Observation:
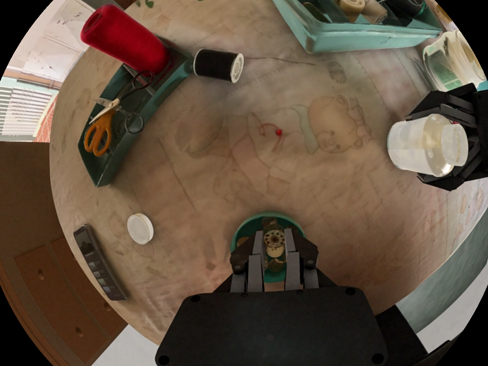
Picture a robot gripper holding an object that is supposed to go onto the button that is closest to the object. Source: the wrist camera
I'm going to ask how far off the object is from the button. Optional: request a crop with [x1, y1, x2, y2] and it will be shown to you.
[220, 180, 320, 280]
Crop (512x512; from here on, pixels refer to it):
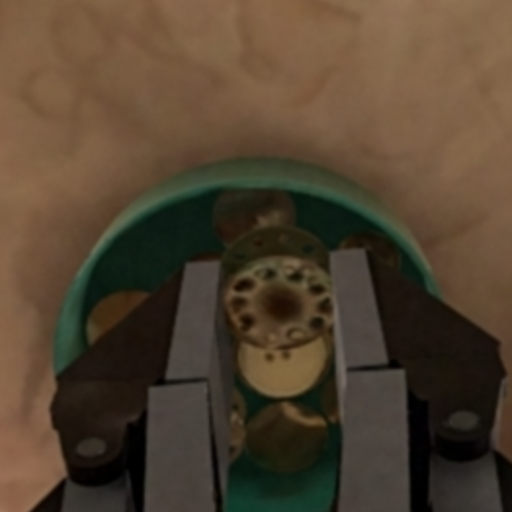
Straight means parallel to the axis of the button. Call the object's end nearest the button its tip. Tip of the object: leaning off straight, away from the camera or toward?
Toward
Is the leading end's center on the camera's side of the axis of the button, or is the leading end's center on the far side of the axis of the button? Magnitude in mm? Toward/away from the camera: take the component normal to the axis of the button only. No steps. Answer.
camera's side, 1 mm
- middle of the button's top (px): [253, 219]
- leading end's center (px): [276, 271]
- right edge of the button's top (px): [296, 218]
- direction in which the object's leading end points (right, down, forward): [0.12, -0.33, 0.94]
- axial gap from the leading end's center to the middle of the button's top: 30 mm
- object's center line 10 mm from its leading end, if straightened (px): [276, 293]
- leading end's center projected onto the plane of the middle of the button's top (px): [274, 216]
